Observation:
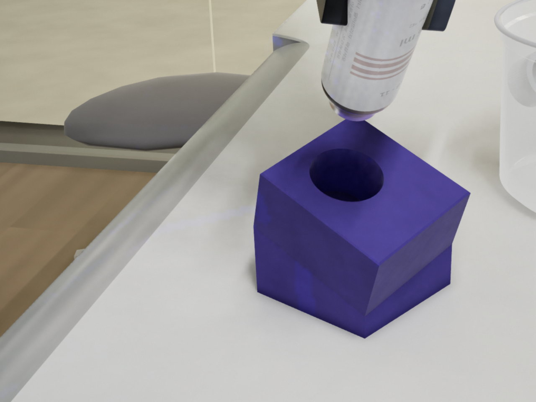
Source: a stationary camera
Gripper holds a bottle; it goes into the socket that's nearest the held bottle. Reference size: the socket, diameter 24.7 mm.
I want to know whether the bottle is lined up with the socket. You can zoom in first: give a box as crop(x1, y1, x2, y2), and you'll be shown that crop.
crop(180, 0, 480, 300)
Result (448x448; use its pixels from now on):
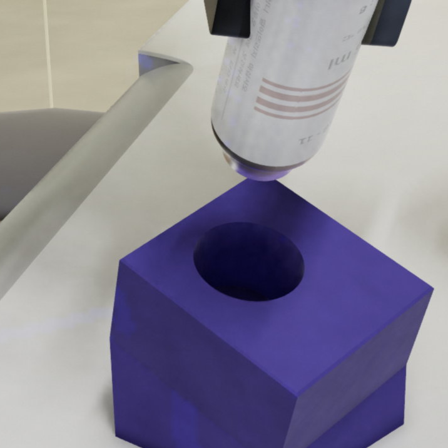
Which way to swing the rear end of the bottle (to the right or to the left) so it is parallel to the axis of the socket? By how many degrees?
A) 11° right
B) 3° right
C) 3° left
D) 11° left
C
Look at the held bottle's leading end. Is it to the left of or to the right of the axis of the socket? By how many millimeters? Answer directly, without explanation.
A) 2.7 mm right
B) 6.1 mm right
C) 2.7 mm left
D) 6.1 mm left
C
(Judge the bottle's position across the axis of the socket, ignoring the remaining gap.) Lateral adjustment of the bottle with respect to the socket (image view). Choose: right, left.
Right
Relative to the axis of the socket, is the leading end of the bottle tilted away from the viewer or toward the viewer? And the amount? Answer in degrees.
14° away
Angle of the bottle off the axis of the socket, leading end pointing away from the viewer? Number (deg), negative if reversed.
+14
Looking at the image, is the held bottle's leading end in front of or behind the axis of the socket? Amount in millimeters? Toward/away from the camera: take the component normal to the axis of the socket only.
3.6 mm behind
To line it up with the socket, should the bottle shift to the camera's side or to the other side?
the camera's side
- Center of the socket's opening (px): (248, 260)
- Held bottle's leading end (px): (260, 149)
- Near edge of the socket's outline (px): (240, 299)
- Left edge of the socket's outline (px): (193, 248)
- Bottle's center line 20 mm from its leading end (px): (278, 88)
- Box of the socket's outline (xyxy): [193, 222, 304, 301]
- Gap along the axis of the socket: 28.3 mm
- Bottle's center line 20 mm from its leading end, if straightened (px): (276, 70)
